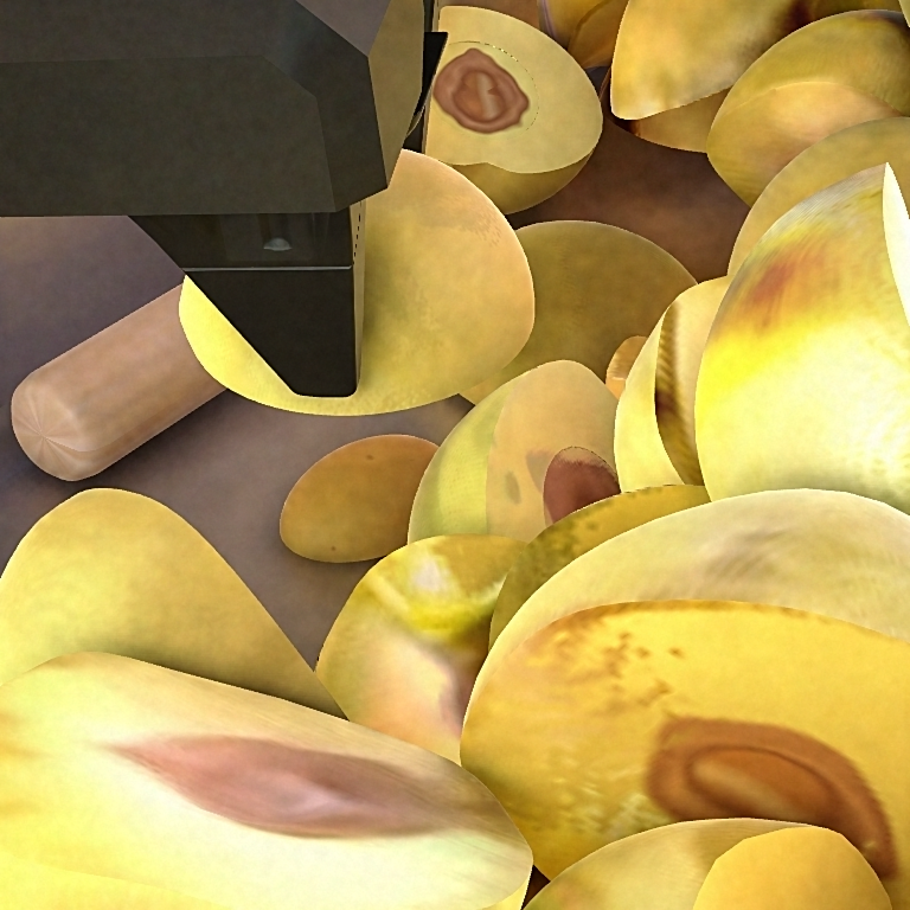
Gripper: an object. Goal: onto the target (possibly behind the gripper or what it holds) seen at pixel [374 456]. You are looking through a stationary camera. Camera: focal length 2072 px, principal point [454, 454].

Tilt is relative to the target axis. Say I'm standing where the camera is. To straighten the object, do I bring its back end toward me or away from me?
Away

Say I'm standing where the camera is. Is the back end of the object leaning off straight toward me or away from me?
Toward

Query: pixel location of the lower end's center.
[360, 312]

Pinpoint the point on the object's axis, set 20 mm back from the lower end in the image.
[369, 220]

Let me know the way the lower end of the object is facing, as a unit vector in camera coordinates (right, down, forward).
[-0.11, 0.78, 0.61]

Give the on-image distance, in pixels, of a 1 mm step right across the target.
5.2

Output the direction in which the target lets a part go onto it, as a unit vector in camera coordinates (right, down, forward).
[-0.04, 0.82, 0.57]

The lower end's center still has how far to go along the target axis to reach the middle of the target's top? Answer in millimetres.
32 mm

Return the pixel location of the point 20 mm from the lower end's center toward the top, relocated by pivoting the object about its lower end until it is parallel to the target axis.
[362, 216]

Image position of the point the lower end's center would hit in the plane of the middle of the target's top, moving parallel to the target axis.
[358, 457]
